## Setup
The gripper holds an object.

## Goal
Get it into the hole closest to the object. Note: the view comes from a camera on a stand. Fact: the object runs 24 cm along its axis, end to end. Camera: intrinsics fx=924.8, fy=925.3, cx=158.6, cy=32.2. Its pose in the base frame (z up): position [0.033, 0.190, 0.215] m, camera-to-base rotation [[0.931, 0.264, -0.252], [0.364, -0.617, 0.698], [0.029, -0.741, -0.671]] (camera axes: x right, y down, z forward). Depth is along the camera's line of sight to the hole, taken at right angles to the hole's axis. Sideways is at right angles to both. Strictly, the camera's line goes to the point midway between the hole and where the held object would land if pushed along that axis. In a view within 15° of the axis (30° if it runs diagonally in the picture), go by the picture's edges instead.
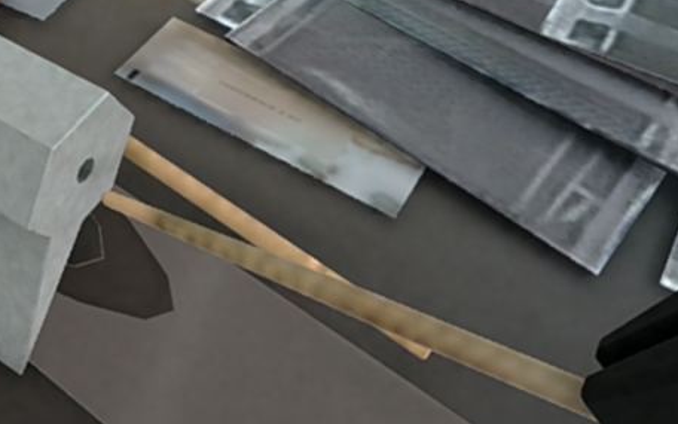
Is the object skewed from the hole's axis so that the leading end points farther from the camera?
Yes

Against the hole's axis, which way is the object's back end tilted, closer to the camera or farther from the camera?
Closer
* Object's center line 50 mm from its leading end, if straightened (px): (316, 318)
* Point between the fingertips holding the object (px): (611, 399)

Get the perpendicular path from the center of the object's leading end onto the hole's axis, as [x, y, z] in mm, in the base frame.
[0.6, 2.6, 1.2]
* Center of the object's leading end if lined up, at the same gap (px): (111, 184)

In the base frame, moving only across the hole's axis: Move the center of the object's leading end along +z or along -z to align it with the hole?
+z

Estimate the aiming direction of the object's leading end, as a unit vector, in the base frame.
[-0.94, 0.23, -0.23]
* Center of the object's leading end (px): (104, 196)
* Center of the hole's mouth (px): (85, 170)
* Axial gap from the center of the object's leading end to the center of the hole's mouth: 6.9 mm

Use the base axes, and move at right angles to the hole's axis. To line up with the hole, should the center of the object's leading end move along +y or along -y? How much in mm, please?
+y, 2.6 mm
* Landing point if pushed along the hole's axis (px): (78, 181)

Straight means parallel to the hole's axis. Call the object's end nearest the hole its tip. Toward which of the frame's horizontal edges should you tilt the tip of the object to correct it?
Toward the top edge

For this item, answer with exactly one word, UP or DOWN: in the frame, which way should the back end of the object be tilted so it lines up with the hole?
DOWN
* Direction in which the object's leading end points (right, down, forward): [-0.80, -0.22, 0.56]
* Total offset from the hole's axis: 2.9 mm
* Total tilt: 13.5°
